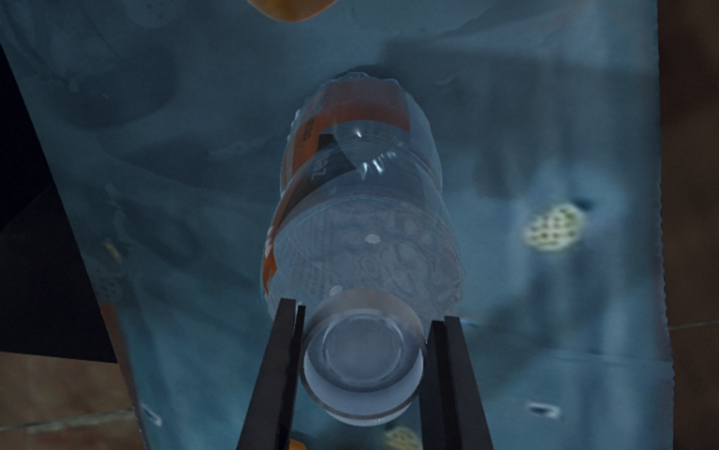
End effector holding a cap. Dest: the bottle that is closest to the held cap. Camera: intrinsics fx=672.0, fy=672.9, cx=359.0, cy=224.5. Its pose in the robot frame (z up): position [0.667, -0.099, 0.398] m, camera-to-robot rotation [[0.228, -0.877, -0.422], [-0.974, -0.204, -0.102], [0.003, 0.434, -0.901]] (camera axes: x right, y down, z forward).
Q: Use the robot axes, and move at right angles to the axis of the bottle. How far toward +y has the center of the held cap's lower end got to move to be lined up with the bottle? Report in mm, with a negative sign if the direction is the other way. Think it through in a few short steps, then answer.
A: Move to the right ≈ 0.5 mm, along [0.24, -0.97, 0.00]
Move away from the viewer ≈ 20.3 mm, along [-0.97, -0.24, 0.00]
y: 0.5 × -0.97 + 20.3 × -0.24 = -5.4 mm
=> -5.4
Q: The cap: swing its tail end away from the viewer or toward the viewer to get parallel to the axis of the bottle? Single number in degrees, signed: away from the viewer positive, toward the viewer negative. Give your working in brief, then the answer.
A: Leading end at (363, 341)
10 mm back along its center line: (363, 361)
If it were straight, that would be at (363, 363)
The difference has a component of 2.0 px toward the viewer
At about 3.08 px/mm, that's 2.0 / 3.08 = 0.6 mm
Its tail end leans asin(0.6 / 10) = 3° that way, so its leading end points away from the viewer
=> 3
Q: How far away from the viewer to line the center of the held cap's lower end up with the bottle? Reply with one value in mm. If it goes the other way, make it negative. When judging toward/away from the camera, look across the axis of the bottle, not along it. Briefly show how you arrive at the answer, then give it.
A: Leading end at (363, 341), bottle at (365, 387)
Gap along the axis ≈ 5.3 mm
Pushed straight on, it lands at (362, 330)
Its miss has a component of 56.8 px toward the viewer
Scale that way ≈ 2.8 px/mm
Offset = 56.8 / 2.8 = 20.3 mm
=> 20.3
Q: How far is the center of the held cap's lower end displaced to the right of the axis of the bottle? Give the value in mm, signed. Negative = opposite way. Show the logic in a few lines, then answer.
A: Leading end at (363, 341), bottle at (365, 387)
Gap along the axis ≈ 5.3 mm
Pushed straight on, it lands at (362, 330)
Its miss has a component of 1.7 px to the left
Scale that way ≈ 3.44 px/mm
Offset = 1.7 / 3.44 = 0.5 mm
=> -0.5
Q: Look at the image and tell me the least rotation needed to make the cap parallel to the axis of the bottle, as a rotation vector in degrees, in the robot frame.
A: [1, -4, 0]
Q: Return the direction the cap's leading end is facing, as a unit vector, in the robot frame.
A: [-0.06, -0.01, -1.00]
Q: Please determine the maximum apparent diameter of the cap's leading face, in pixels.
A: 123 px
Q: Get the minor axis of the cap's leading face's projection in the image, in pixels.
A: 106 px
